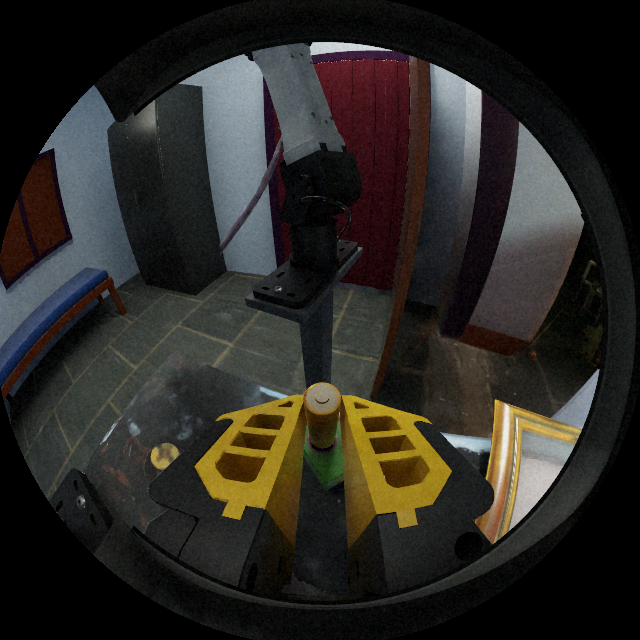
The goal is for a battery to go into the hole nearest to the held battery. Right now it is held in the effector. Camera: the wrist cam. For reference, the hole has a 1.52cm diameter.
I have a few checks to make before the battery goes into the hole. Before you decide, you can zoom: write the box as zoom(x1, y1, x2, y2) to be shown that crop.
zoom(290, 380, 390, 480)
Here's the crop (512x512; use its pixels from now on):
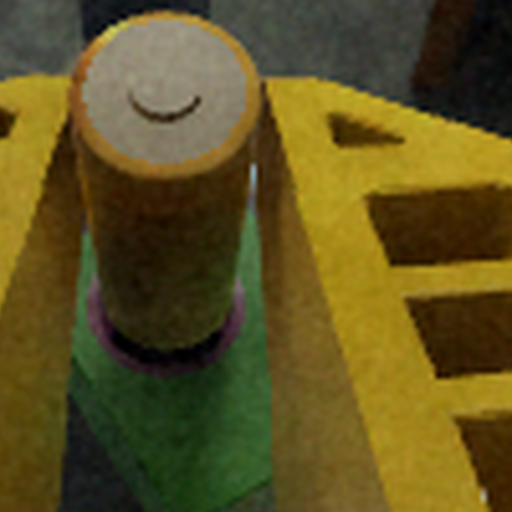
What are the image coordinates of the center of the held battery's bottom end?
(167, 290)
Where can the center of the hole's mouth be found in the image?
(165, 304)
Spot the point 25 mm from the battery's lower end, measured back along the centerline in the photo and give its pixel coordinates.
(166, 209)
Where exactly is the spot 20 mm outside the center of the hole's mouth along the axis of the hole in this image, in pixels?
(164, 235)
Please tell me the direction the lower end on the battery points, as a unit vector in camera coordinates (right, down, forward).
[0.01, 0.73, 0.68]
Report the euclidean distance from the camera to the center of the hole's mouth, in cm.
13.4 cm
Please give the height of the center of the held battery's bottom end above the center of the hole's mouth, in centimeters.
0.41
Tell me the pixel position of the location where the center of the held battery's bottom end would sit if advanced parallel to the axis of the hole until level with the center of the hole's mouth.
(167, 303)
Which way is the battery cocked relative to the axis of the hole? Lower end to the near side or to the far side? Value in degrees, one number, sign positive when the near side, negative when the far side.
-3
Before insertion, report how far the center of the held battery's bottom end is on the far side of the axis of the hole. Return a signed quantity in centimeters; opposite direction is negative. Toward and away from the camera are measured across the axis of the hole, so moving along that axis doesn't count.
0.01
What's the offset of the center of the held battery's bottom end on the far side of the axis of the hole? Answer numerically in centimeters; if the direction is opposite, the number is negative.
0.01
